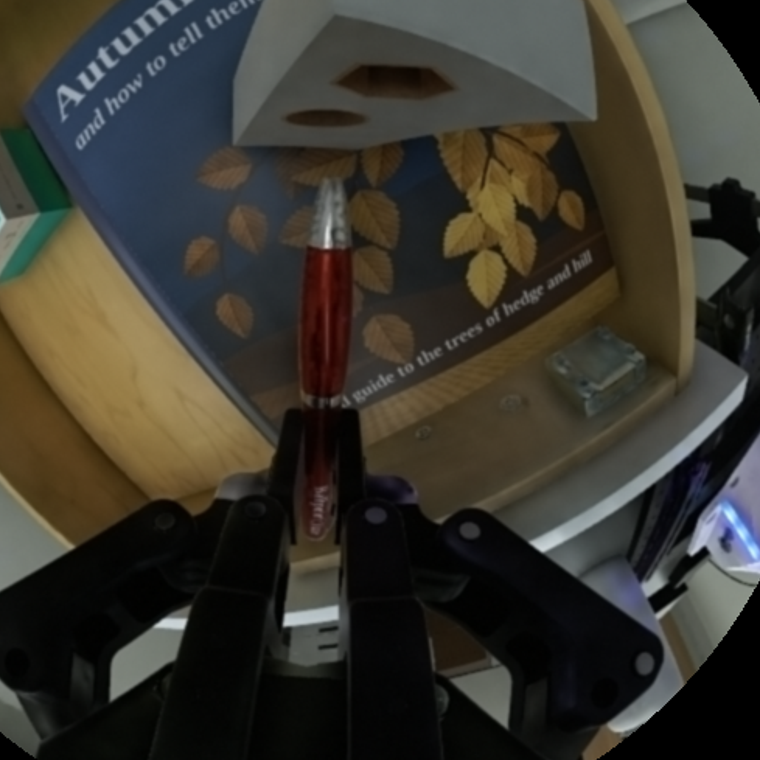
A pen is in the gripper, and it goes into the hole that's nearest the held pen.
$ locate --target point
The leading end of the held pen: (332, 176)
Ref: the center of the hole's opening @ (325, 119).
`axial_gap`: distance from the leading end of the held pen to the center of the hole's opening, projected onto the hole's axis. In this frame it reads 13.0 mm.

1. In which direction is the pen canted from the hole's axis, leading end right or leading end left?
right

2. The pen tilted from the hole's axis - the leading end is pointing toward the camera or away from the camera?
toward

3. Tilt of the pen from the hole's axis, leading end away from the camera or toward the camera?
toward

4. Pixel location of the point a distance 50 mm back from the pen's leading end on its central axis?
(323, 375)

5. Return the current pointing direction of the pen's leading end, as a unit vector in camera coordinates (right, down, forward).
[0.03, -0.88, -0.48]

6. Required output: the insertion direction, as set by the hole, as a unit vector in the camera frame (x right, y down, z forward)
[0.01, -0.91, -0.41]

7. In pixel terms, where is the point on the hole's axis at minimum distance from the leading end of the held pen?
(325, 176)

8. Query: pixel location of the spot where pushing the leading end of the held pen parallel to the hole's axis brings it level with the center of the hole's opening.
(332, 118)
